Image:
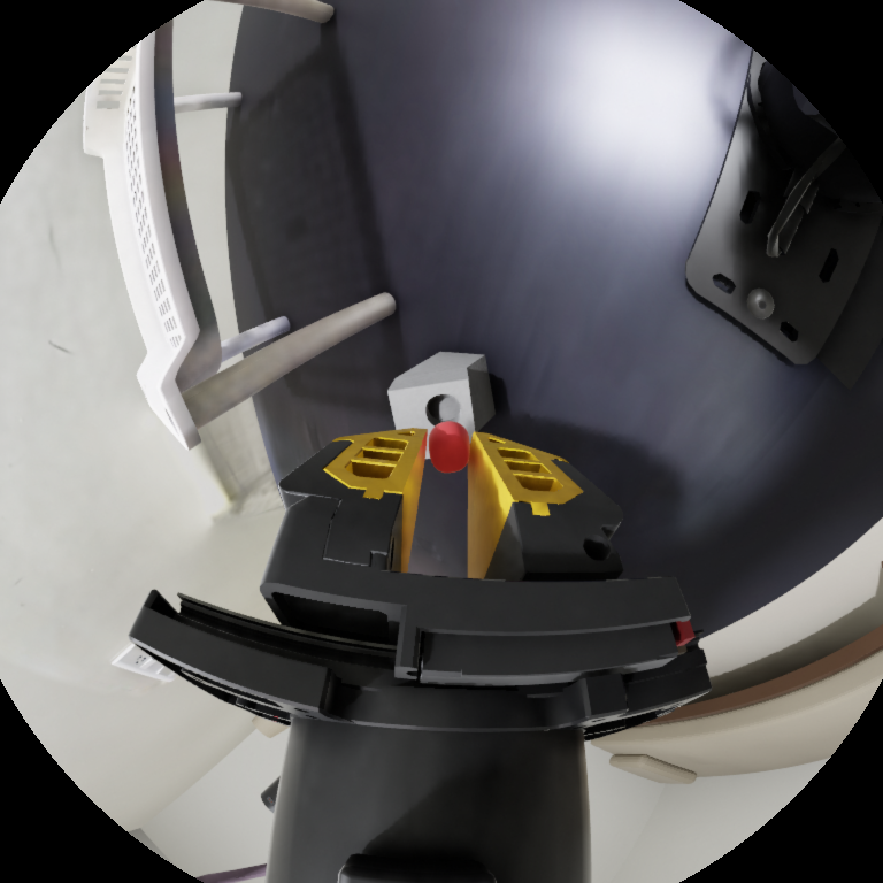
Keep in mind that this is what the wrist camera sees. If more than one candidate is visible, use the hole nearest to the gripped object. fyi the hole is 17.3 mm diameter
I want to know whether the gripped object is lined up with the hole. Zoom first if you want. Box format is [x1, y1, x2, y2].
[400, 370, 520, 490]
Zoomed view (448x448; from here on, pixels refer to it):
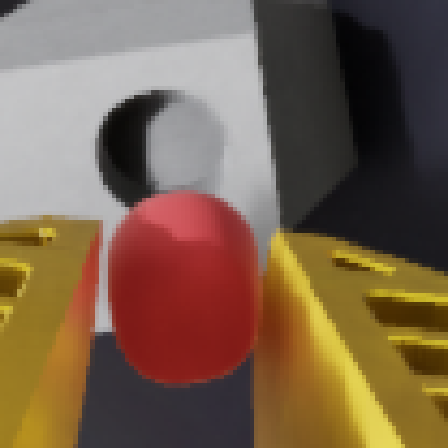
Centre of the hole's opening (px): (162, 154)
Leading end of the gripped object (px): (183, 260)
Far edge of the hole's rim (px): (159, 217)
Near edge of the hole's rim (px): (165, 88)
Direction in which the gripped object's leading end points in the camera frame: [0.01, -0.39, 0.92]
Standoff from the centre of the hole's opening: 33.7 mm
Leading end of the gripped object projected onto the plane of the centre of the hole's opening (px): (186, 151)
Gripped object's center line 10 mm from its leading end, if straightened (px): (182, 302)
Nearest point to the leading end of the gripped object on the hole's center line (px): (154, 263)
